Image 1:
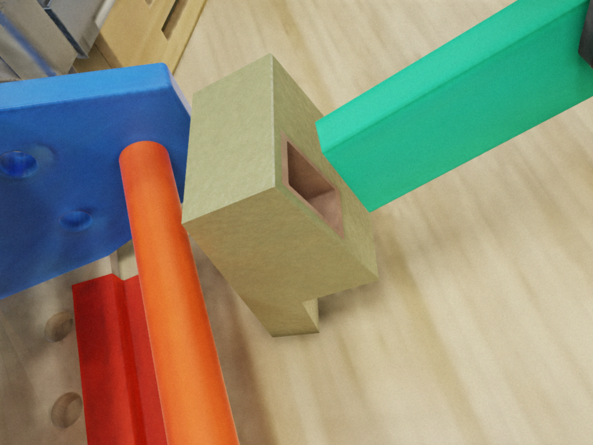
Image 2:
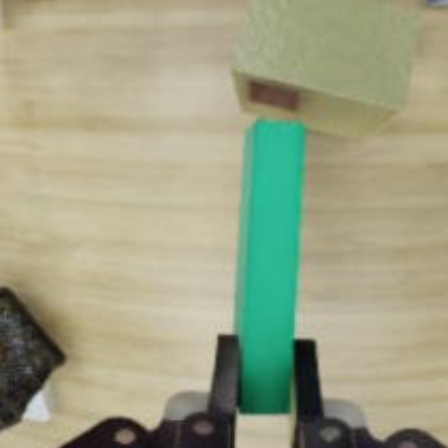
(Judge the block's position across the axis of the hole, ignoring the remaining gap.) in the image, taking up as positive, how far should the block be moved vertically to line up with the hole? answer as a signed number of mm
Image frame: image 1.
-2.1 mm
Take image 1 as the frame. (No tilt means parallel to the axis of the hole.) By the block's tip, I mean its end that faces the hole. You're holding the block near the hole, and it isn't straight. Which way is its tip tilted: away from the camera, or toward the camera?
toward
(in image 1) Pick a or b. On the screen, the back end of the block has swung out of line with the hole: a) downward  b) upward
b
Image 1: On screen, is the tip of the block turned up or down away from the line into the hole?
down
